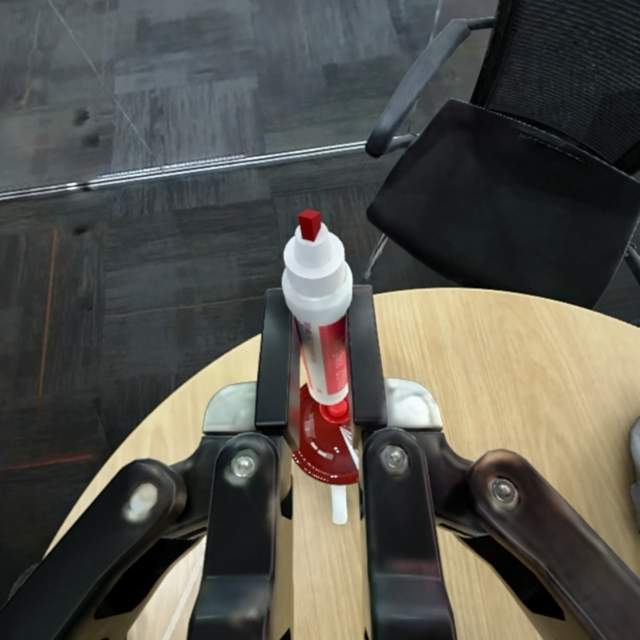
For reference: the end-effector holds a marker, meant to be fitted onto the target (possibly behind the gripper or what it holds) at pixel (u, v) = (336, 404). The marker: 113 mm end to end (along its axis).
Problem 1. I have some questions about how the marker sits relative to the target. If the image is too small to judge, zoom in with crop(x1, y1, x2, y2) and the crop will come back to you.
crop(280, 360, 380, 460)
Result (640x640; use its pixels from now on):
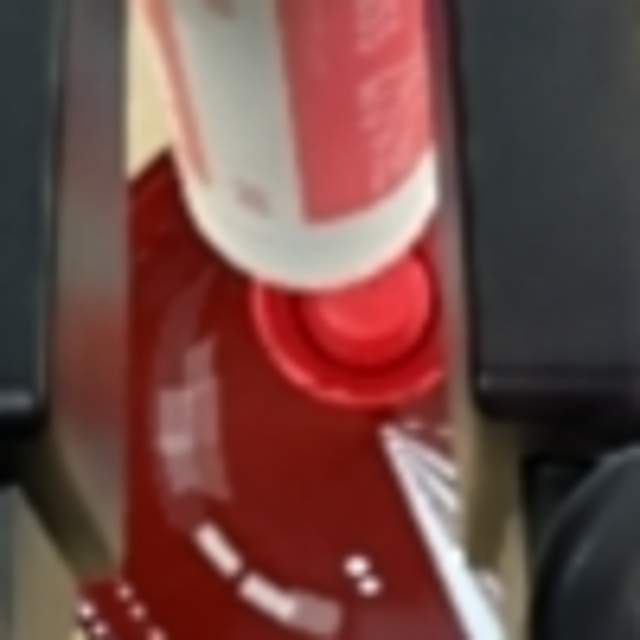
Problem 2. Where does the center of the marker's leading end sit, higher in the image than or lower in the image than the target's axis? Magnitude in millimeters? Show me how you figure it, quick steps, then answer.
Leading end at (312, 164), target at (364, 283)
Gap along the axis ≈ 27.3 mm
Pushed straight on, it lands at (320, 209)
Its miss has a component of 74.8 px toward the top of the picture
Scale that way ≈ 12.4 px/mm
Offset = 74.8 / 12.4 = 6.0 mm
So: higher, 6.0 mm
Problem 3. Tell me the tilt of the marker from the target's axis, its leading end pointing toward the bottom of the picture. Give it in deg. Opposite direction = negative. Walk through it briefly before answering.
Leading end at (312, 164)
30 mm back along its center line: (296, 23)
If it were straight, that would be at (300, 96)
The difference has a component of 73.3 px toward the top of the picture
At about 16.7 px/mm, that's 73.3 / 16.7 = 4.4 mm
Its tail end leans asin(4.4 / 30) = 8° that way, so its leading end points toward the bottom of the picture
So: +8
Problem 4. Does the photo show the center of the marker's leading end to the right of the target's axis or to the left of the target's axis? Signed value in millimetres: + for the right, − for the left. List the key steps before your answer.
Leading end at (312, 164), target at (364, 283)
Gap along the axis ≈ 27.3 mm
Pushed straight on, it lands at (320, 209)
Its miss has a component of 42.5 px to the left
Scale that way ≈ 12.19 px/mm
Offset = 42.5 / 12.19 = 3.5 mm
So: -3.5
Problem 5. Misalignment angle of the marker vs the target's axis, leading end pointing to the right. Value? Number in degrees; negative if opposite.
0
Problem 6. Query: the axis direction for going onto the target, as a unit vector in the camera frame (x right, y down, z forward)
[0.05, 0.31, 0.95]
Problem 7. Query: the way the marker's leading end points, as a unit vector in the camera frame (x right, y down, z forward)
[0.05, 0.44, 0.90]
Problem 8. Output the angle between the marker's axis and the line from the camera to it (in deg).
16°
